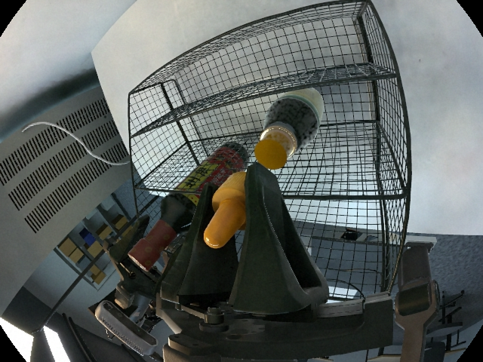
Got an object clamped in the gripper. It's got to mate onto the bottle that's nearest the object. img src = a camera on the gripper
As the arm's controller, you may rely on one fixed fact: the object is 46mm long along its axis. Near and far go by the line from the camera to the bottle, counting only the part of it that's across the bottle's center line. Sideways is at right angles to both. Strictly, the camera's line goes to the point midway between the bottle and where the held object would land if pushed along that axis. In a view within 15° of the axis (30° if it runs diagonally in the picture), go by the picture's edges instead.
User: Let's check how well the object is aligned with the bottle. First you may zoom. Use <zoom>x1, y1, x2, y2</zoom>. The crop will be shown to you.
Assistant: <zoom>160, 110, 370, 320</zoom>
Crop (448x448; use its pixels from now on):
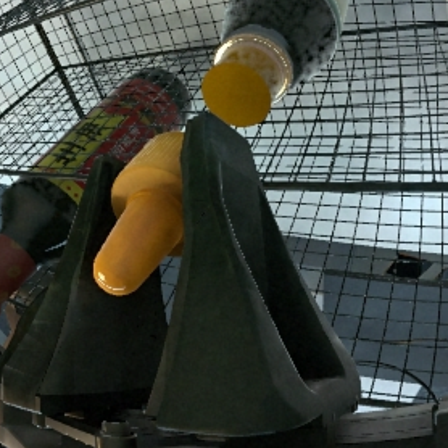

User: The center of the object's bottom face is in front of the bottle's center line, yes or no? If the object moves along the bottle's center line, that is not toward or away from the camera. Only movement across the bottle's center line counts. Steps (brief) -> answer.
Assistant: Leading end at (186, 177), bottle at (235, 96)
Gap along the axis ≈ 34.1 mm
Pushed straight on, it lands at (226, 117)
Its miss has a component of 23.3 px away from the viewer
Scale that way ≈ 2.29 px/mm
Offset = 23.3 / 2.29 = 10.2 mm
So: no

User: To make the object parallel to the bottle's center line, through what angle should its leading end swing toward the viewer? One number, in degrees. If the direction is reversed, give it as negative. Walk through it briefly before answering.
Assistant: If it were straight, the object would be seen about 48° from end-on
It's seen about 39° from end-on
Its tail end leans 48 - 39 = 9° toward the viewer, so its leading end points away from the viewer
So: 9

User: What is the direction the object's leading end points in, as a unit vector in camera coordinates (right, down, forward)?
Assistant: [0.39, -0.46, 0.80]

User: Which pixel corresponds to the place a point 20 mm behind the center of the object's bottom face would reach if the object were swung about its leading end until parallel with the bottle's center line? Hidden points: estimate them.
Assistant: (154, 224)
